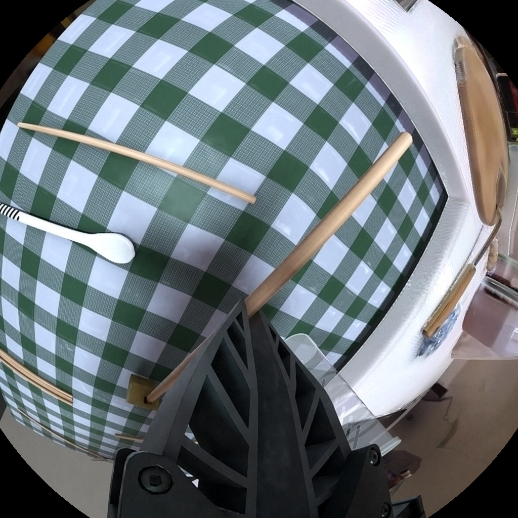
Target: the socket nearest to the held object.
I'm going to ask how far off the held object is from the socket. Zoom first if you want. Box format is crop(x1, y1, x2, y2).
crop(100, 340, 200, 440)
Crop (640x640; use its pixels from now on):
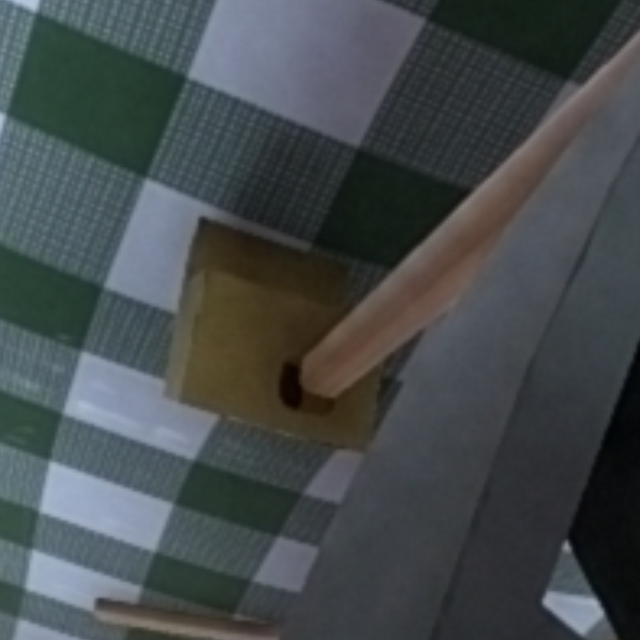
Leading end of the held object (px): (319,377)
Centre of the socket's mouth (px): (308,385)
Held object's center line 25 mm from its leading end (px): (357,344)
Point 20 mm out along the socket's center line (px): (331,385)
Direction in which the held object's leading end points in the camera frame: [-0.59, 0.68, 0.43]
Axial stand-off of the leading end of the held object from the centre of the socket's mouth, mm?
Can't tell exactly from nearly end-on: roughly 0 to 9 mm. A look from the side would help.
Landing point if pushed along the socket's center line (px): (315,377)
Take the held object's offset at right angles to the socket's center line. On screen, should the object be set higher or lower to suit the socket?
lower
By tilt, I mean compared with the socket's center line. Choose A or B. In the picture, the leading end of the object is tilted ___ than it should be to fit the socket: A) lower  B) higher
A
